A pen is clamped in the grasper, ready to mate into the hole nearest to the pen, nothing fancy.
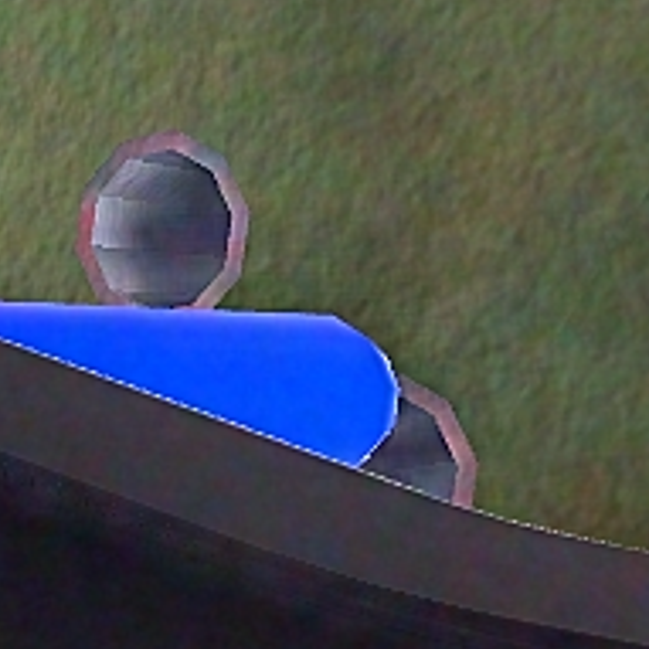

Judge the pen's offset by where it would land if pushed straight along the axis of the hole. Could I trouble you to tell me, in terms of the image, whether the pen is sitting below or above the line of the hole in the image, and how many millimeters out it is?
Above, 4.1 mm
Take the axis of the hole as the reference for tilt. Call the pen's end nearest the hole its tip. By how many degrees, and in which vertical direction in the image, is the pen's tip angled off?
2.7° down
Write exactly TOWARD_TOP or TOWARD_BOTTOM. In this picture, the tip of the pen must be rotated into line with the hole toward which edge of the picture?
TOWARD_TOP
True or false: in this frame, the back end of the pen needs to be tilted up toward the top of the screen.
False
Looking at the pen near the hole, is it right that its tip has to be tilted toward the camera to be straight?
No
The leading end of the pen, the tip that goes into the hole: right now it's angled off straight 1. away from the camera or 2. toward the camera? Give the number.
2
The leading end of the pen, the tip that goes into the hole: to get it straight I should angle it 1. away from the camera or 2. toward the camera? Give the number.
1
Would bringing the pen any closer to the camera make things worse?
Yes
